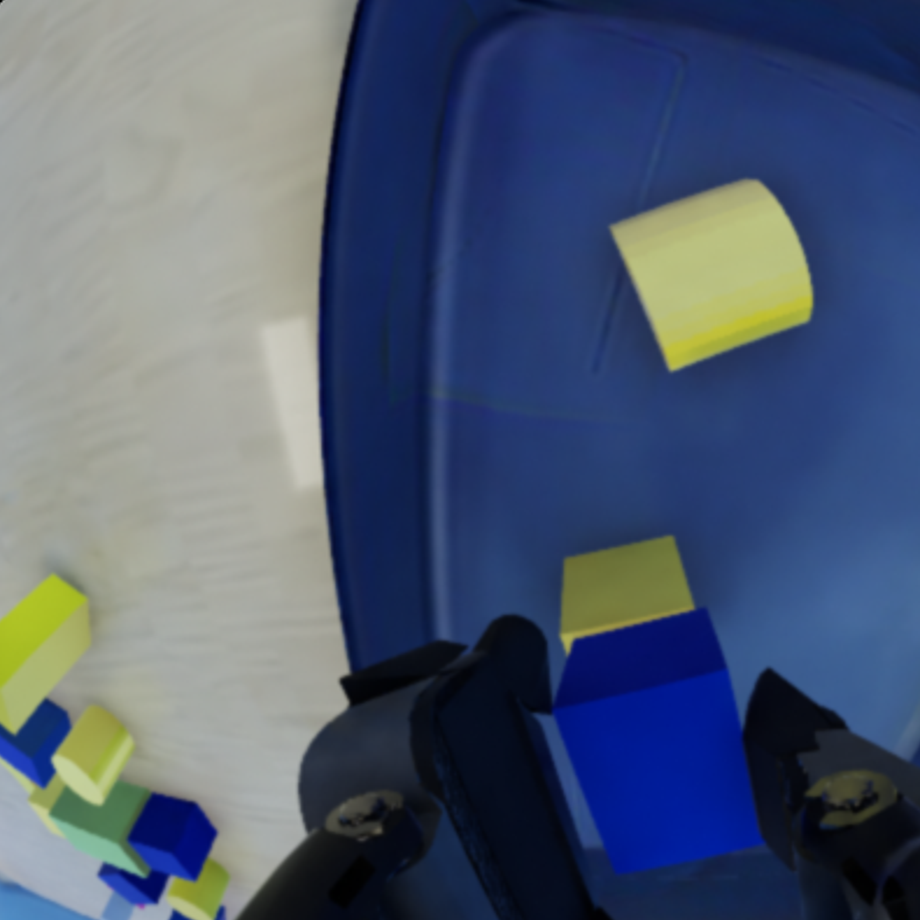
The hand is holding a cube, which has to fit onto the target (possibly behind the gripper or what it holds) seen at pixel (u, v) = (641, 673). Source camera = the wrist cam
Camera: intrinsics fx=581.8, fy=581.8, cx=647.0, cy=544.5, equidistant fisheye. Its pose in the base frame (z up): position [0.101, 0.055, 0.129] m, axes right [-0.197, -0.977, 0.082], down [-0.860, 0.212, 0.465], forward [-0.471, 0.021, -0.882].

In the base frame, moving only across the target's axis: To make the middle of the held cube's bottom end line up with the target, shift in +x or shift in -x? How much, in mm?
+x, 3 mm
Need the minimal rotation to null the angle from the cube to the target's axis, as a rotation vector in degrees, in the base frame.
[1, -16, 0]
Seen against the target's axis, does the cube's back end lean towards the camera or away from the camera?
towards
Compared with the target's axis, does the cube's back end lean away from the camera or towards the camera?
towards
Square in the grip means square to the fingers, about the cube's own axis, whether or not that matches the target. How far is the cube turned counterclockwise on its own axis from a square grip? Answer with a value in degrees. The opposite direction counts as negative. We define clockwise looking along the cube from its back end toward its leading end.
1
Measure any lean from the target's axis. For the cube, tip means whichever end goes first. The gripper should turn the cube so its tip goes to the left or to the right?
So the tip goes to the left.
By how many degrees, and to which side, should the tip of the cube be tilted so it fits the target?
2° to the left
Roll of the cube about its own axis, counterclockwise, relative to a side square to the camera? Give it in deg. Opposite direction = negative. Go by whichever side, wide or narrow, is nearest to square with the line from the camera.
10
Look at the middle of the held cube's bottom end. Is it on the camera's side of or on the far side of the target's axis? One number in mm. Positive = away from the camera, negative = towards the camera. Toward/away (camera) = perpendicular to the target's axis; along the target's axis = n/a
2
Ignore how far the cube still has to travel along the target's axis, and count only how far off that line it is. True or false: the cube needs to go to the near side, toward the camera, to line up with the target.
True
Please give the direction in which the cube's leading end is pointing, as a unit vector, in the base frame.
[-0.28, -0.01, -0.96]
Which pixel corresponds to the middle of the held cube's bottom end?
(661, 701)
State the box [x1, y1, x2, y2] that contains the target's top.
[559, 606, 714, 730]
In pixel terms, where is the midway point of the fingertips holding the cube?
(663, 737)
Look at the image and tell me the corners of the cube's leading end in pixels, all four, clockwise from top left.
(573, 639), (706, 606), (741, 754), (620, 782)
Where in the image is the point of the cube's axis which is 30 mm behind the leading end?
(666, 784)
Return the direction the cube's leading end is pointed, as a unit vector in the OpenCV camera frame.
[-0.01, -0.20, 0.98]
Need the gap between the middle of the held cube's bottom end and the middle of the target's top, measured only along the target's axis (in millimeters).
7 mm
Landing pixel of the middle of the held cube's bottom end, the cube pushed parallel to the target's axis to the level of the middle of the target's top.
(658, 680)
